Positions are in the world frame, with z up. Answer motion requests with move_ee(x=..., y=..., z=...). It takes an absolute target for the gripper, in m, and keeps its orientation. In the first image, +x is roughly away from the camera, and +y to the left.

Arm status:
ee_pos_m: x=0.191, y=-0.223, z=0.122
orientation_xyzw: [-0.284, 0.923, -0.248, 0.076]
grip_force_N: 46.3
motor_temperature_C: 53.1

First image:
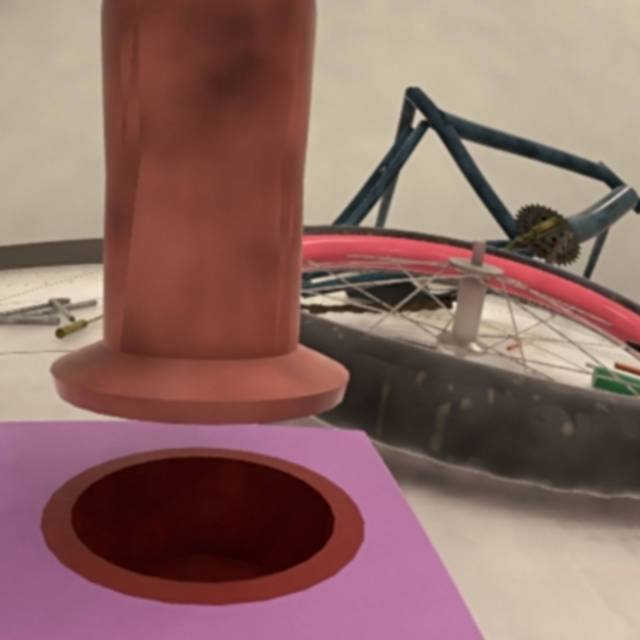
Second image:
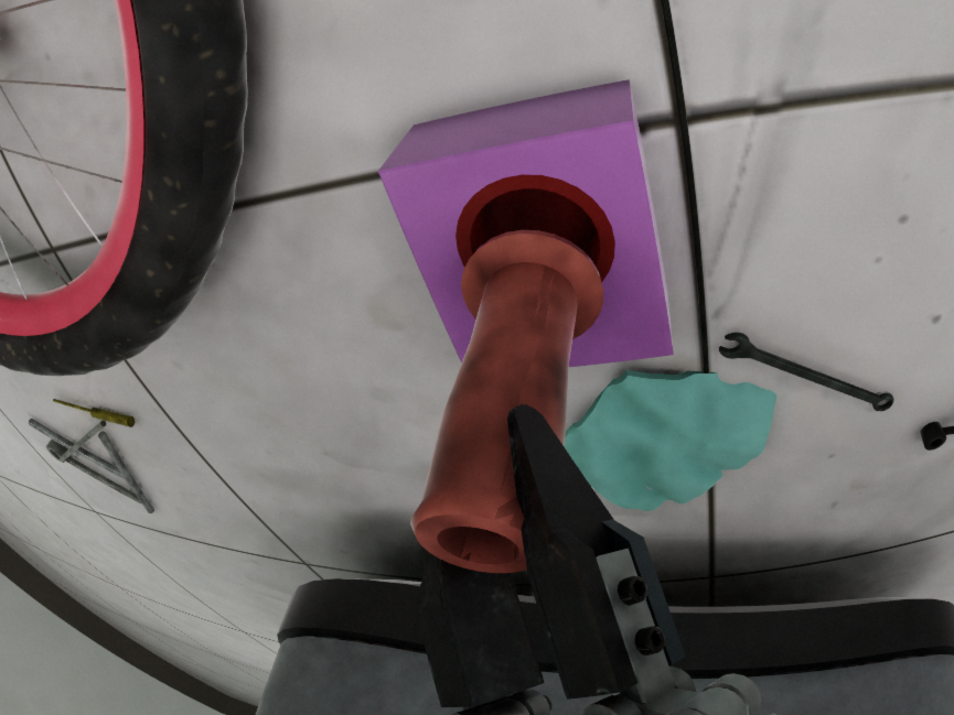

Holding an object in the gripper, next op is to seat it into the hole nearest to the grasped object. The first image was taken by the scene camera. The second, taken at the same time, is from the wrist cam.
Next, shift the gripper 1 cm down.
move_ee(x=0.191, y=-0.223, z=0.112)
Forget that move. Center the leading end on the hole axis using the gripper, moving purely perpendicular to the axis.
move_ee(x=0.193, y=-0.224, z=0.122)
